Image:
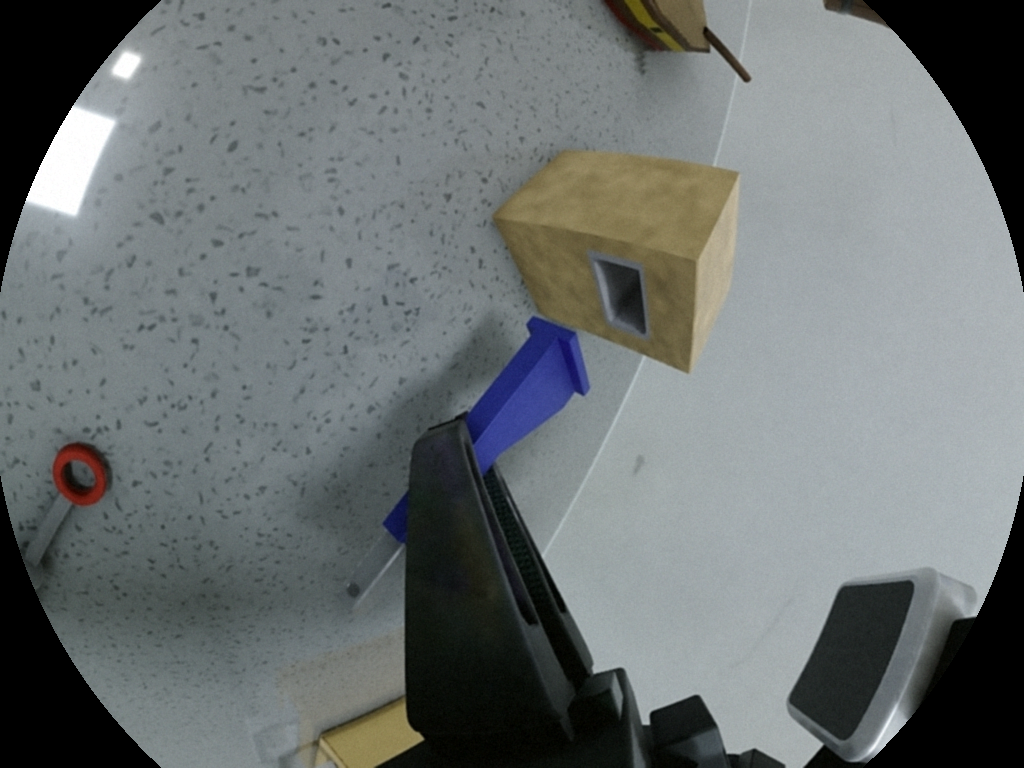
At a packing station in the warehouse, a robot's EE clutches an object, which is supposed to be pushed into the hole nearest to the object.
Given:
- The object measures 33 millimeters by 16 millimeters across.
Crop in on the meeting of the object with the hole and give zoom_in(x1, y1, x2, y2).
zoom_in(280, 120, 830, 670)
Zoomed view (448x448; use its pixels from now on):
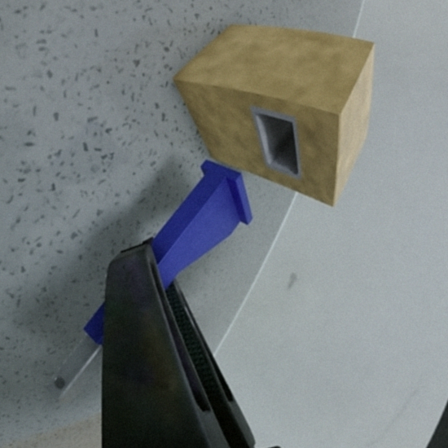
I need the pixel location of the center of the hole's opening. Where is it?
(278, 145)
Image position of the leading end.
(231, 191)
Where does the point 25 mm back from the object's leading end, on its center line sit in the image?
(195, 241)
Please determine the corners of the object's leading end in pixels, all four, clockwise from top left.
(205, 158), (241, 172), (253, 220), (224, 206)
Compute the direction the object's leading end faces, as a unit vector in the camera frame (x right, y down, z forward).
[0.60, -0.76, 0.26]
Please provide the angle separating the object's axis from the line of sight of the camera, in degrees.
66.4
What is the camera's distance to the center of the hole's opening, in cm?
12.7 cm
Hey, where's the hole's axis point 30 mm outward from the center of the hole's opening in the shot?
(242, 199)
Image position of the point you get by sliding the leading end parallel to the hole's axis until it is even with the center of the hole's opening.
(266, 142)
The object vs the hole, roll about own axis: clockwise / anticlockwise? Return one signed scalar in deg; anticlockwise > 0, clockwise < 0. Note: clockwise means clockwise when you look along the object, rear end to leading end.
-1.6
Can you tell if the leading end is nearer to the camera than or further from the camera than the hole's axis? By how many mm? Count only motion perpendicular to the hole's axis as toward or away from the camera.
4 mm further
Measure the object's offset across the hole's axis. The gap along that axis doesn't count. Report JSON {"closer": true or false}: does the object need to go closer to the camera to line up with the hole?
{"closer": true}
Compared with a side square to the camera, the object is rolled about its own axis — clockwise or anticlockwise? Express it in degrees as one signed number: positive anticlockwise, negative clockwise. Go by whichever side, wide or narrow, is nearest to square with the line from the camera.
+29.4
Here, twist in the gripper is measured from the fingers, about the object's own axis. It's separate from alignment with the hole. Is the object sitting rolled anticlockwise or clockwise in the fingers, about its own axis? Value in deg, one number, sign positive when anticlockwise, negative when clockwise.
0.0
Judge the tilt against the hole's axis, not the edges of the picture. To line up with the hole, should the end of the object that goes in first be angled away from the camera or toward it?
toward
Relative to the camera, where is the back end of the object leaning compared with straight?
Toward the camera
